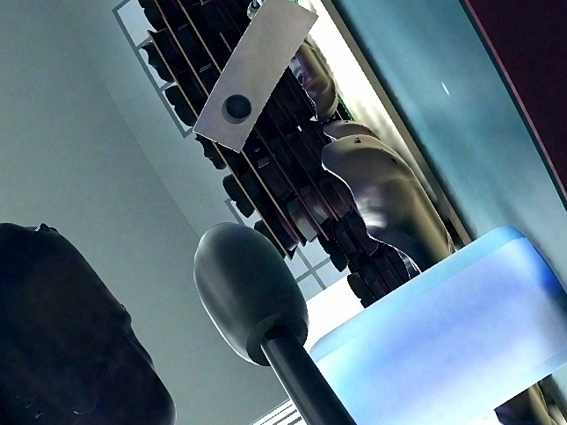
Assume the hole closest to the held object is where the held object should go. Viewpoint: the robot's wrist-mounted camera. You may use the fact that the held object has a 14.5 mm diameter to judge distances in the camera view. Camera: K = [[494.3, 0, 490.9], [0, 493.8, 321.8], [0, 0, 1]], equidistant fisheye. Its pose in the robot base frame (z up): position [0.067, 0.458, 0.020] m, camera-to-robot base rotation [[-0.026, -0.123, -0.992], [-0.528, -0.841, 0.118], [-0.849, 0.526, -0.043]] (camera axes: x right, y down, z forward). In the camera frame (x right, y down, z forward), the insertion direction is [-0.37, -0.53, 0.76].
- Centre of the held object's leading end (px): (223,246)
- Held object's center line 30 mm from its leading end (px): (280,355)
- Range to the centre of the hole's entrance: 26.8 cm
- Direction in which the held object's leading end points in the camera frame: [-0.62, -0.58, 0.53]
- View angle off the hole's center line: 10°
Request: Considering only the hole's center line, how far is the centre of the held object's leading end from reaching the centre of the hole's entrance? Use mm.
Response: Unclear when looking along the axis: probably 168 to 195 mm. A look from the side would settle it.
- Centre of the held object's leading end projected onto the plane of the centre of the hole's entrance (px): (267,104)
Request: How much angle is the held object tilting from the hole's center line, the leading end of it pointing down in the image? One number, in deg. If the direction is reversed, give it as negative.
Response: -10
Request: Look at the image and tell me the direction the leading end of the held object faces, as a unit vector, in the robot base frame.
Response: [-0.44, 0.88, 0.20]
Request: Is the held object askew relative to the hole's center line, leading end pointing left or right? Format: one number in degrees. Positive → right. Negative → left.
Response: -17
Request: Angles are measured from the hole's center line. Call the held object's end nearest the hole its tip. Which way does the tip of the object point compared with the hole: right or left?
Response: Left
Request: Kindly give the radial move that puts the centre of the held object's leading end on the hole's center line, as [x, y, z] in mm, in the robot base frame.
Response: [5.4, 5.1, 14.5]
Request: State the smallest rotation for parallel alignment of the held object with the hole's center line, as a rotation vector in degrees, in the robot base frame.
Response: [-9, -8, 16]
